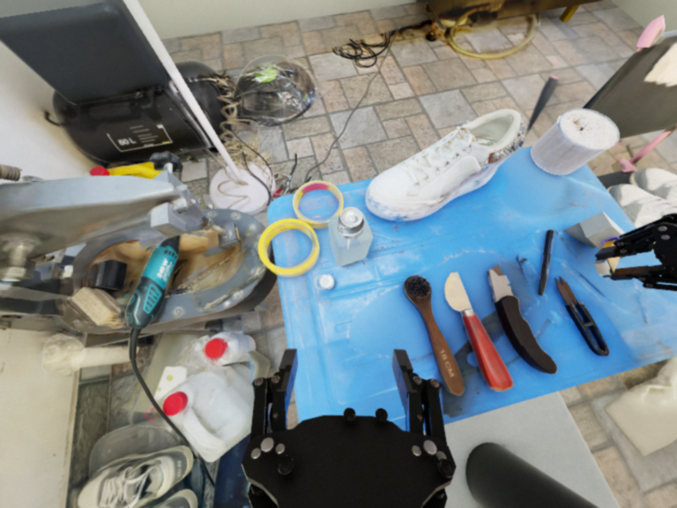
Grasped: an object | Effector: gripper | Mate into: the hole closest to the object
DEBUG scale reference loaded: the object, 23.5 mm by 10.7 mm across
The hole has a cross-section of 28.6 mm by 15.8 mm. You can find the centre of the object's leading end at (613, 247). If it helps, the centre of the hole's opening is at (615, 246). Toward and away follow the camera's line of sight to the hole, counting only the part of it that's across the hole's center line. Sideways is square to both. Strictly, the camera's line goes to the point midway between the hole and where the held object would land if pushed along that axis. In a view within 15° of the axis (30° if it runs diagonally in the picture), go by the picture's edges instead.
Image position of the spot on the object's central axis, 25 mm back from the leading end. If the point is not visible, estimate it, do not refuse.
(610, 254)

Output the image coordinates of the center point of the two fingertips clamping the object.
(605, 264)

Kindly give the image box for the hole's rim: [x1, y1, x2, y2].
[602, 236, 630, 255]

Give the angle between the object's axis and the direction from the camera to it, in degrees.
23

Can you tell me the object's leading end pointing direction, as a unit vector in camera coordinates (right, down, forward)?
[0.77, -0.40, 0.50]

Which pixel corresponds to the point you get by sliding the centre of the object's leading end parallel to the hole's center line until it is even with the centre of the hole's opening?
(611, 244)

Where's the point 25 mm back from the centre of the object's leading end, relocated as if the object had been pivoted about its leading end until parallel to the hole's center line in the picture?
(619, 257)

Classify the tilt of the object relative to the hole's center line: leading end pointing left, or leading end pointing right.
right

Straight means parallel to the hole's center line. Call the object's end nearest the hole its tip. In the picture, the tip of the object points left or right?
right

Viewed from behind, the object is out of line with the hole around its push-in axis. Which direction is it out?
Clockwise

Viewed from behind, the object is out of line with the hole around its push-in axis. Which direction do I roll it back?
Counterclockwise

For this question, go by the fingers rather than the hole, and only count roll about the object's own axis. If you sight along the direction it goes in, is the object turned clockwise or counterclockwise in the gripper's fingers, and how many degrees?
Clockwise, 8 degrees

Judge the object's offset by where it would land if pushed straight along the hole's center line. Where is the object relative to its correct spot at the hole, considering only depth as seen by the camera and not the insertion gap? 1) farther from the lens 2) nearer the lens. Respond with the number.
2

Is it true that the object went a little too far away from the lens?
No

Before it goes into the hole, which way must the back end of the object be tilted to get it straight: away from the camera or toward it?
The back end must be tilted 17° away from the camera.

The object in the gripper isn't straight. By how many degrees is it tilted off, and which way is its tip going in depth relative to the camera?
17°, tip away from the camera
